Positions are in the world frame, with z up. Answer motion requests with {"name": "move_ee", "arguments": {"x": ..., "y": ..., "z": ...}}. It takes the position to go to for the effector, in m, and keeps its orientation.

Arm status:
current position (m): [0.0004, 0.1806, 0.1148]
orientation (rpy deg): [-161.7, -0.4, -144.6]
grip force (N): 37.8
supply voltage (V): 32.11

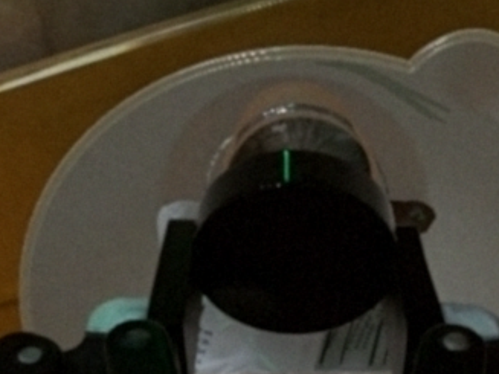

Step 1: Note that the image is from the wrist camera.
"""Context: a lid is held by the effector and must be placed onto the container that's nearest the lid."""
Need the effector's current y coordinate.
0.1806 m
